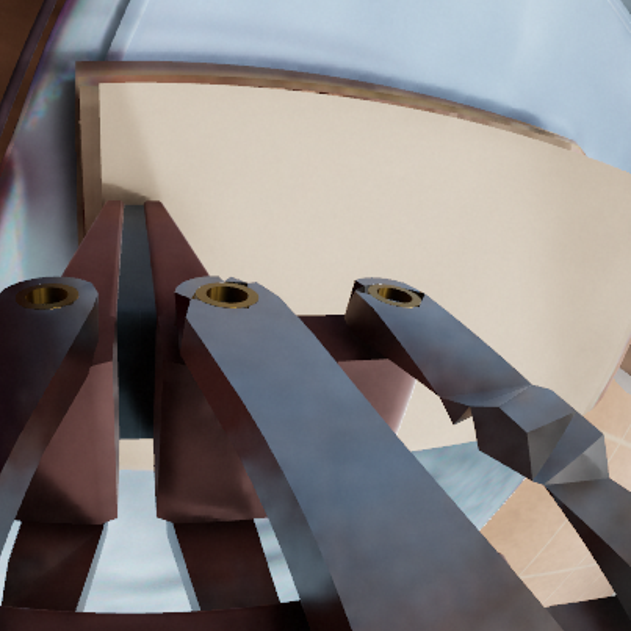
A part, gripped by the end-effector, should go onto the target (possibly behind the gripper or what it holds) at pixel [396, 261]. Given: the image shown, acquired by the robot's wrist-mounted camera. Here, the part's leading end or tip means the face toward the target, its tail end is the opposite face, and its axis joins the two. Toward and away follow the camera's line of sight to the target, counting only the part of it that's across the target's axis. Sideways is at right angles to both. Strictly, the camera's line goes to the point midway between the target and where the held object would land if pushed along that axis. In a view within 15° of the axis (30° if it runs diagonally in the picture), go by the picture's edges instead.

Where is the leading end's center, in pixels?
(488, 317)

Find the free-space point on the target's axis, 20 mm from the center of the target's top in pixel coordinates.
(424, 277)

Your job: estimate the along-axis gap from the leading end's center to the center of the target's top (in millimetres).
39.7 mm

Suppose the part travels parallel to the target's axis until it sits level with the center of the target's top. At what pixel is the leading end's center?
(428, 280)

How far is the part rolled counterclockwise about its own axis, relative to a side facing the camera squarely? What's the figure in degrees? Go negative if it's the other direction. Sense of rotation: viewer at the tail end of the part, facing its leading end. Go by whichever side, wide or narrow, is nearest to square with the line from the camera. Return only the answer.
28

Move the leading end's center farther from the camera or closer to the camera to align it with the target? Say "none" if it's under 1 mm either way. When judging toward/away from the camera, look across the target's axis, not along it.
Closer

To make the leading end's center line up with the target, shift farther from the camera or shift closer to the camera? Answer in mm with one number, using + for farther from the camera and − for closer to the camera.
-19.3

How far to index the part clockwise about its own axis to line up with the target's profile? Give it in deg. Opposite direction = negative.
-1

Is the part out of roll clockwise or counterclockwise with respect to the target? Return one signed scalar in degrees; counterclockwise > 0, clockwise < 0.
-1

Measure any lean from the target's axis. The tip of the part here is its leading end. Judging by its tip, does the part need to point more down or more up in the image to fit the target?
down

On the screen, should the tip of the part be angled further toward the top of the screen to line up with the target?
No
